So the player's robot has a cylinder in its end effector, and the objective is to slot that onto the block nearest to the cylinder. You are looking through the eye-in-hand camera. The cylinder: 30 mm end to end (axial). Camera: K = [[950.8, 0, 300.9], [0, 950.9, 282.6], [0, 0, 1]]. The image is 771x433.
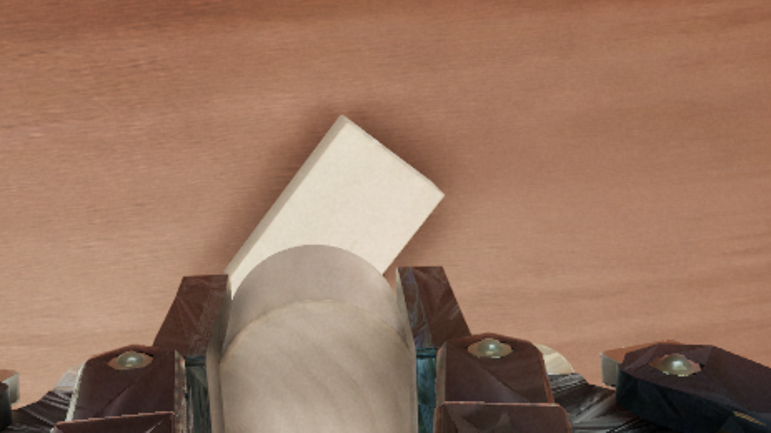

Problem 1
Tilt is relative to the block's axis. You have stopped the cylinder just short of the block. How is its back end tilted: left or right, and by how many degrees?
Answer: Left, 4°

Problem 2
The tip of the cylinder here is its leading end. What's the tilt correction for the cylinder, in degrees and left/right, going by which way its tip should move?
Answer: 4° left

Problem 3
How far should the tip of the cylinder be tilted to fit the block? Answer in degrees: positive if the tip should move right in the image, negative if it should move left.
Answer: -4°

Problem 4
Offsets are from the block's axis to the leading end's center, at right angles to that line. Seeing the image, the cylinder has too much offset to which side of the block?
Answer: The left

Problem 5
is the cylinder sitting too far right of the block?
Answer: no

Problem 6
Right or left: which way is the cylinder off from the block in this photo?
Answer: It's off to the left.

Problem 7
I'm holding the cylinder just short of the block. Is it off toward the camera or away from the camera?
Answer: It's off toward the camera.

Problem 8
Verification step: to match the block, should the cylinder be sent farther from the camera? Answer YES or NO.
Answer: YES

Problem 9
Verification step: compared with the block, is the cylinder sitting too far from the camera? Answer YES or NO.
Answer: NO
